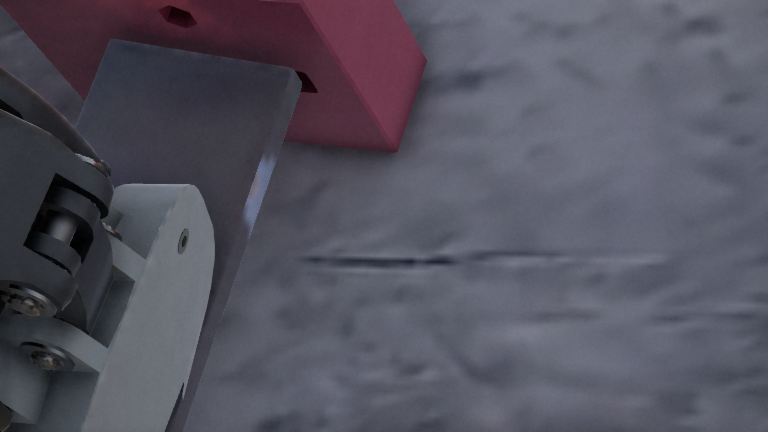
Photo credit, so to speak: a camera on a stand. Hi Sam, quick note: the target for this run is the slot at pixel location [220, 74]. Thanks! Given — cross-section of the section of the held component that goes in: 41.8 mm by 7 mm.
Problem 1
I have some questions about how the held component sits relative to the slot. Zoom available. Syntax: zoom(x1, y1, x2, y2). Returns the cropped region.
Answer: zoom(10, 0, 390, 380)
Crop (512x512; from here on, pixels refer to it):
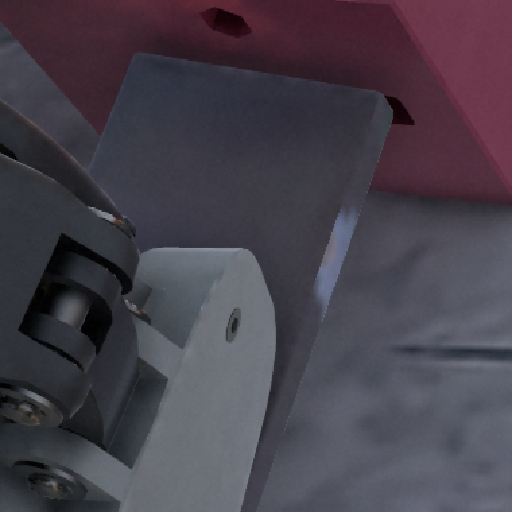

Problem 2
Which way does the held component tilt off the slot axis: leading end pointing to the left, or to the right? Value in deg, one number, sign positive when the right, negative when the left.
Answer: 0

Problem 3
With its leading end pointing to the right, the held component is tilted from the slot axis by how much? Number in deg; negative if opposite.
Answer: 0
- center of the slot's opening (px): (283, 100)

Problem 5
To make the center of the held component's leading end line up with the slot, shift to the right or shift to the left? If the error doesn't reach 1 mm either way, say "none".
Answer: right
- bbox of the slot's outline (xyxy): [152, 74, 417, 126]
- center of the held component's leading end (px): (264, 77)
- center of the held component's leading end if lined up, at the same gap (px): (276, 117)
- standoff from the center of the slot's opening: 3 mm

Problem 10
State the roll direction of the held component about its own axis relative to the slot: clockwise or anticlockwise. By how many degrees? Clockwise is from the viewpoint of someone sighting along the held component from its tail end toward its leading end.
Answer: 5° clockwise
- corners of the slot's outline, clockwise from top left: (152, 74), (398, 97), (417, 126), (175, 103)
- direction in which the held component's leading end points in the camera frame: [0.29, -0.88, 0.37]
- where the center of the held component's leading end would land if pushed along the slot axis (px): (271, 60)

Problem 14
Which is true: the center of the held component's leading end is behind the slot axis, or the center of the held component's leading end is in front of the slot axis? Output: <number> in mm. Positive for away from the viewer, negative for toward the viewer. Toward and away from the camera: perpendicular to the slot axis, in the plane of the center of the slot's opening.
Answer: -12

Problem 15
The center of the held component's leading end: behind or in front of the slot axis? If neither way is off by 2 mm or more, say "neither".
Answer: in front
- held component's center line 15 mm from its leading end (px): (231, 164)
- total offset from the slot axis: 12 mm
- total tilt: 1°
